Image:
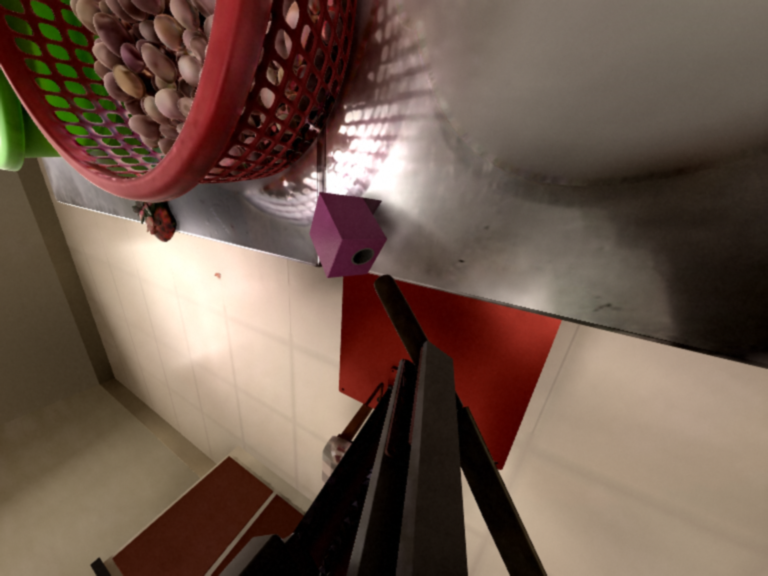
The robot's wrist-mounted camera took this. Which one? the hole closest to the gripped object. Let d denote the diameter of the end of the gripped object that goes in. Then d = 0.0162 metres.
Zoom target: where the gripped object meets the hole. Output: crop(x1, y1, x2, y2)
crop(290, 200, 440, 350)
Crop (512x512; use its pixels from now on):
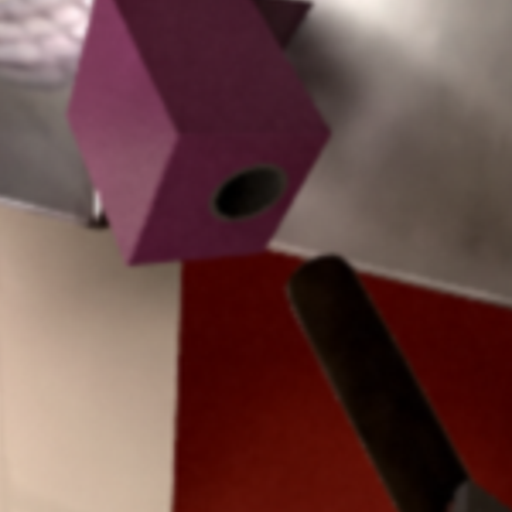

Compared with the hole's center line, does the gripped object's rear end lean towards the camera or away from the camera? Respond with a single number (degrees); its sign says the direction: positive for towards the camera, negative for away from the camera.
+1

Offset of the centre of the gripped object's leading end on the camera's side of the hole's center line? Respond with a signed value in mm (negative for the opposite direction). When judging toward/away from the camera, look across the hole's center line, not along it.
+2.1

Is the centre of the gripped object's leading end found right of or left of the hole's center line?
right
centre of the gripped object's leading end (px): (314, 272)
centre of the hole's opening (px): (249, 193)
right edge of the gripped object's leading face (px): (344, 256)
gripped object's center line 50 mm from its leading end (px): (422, 473)
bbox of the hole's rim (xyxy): [215, 168, 282, 217]
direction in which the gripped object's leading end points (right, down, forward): [-0.42, -0.79, 0.44]
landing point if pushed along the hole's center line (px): (265, 179)
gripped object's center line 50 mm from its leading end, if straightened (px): (421, 475)
